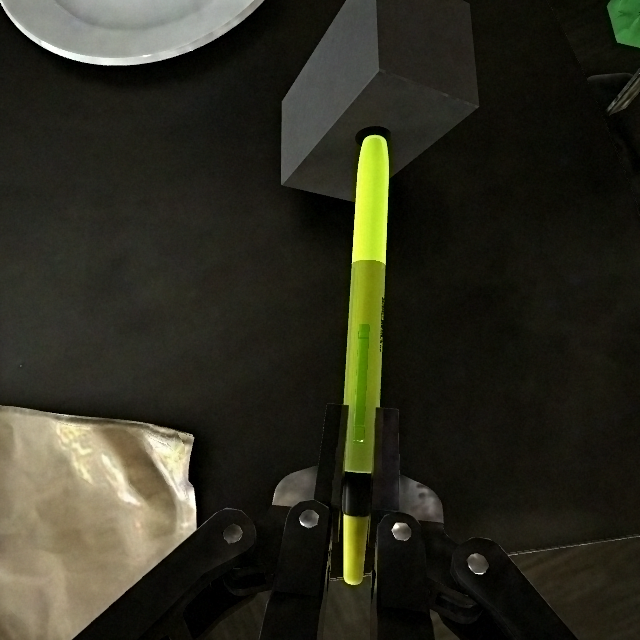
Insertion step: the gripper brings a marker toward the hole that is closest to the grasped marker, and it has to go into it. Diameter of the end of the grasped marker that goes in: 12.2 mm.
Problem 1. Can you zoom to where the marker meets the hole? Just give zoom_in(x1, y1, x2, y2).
zoom_in(300, 70, 470, 240)
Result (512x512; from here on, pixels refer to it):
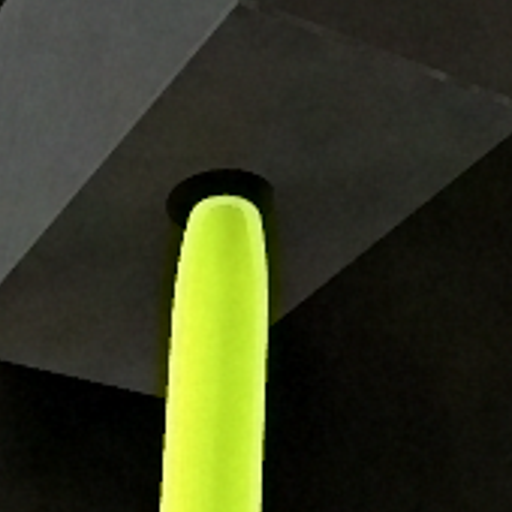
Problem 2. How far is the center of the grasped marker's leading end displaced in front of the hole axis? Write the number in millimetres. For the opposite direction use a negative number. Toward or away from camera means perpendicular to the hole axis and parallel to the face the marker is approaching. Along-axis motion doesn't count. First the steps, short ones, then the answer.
Leading end at [225, 211], hole at [220, 202]
Gap along the axis ≈ 3.7 mm
Pushed straight in, it lands at [224, 186]
Its miss has a component of 16.4 px toward the viewer
Scale that way ≈ 4.52 px/mm
Offset = 16.4 / 4.52 = 3.6 mm
Answer: +3.6
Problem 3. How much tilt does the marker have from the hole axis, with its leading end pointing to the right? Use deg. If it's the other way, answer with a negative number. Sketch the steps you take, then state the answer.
Leading end at [225, 211]
30 mm back along its center line: [214, 427]
If it were straight, that would be at [233, 425]
The difference has a component of 19.1 px to the left
At about 8.06 px/mm, that's 19.1 / 8.06 = 2.4 mm
Its rear end leans asin(2.4 / 30) = 5° that way, so its leading end points to the right
Answer: +5
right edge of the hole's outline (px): [276, 198]
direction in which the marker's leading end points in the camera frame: [0.07, -0.98, 0.20]
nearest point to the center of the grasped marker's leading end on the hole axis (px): [221, 227]
